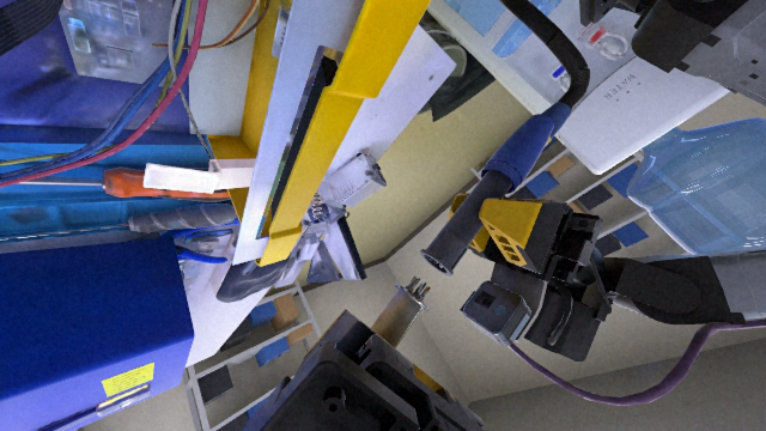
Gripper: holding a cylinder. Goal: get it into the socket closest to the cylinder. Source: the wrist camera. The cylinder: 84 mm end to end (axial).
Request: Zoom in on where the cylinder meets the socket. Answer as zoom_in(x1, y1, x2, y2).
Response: zoom_in(340, 220, 470, 350)
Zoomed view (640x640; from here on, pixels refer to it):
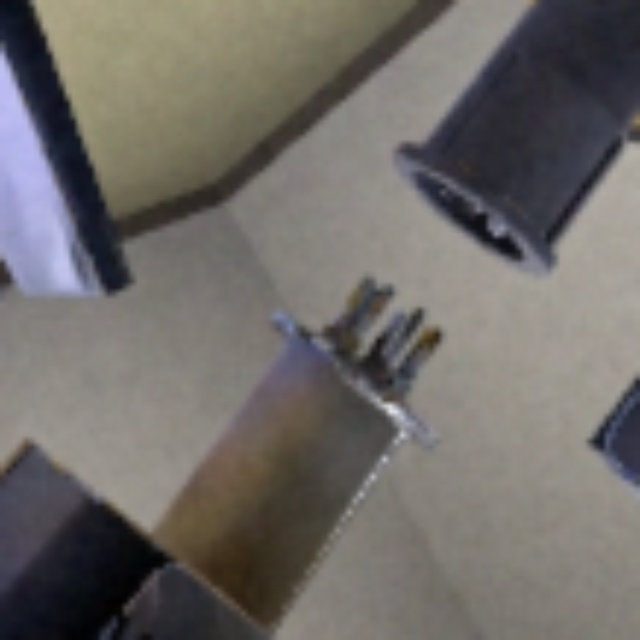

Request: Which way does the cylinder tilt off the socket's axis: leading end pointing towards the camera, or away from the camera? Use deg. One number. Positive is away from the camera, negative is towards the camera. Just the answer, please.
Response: 3

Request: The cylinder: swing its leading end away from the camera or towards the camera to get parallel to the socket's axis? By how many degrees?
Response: towards, 3°

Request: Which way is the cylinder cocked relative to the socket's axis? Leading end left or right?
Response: left

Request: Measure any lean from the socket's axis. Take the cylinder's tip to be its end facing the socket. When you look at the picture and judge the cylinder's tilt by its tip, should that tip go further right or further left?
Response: The tip should go further right.

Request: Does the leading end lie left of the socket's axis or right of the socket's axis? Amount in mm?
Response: right, 0.7 mm

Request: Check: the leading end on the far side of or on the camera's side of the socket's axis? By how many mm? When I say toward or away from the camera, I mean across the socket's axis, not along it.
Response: Hard to tell from this view: probably between 16.0 mm to the camera's side and 4.0 mm to the far side. I'd look again from closer, or from another side.
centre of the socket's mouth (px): (466, 216)
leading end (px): (405, 304)
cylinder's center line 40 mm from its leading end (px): (237, 544)
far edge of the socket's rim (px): (459, 225)
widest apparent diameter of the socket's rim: 140 px
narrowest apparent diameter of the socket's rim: 26 px
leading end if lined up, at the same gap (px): (396, 308)
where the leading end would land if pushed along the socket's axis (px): (480, 206)
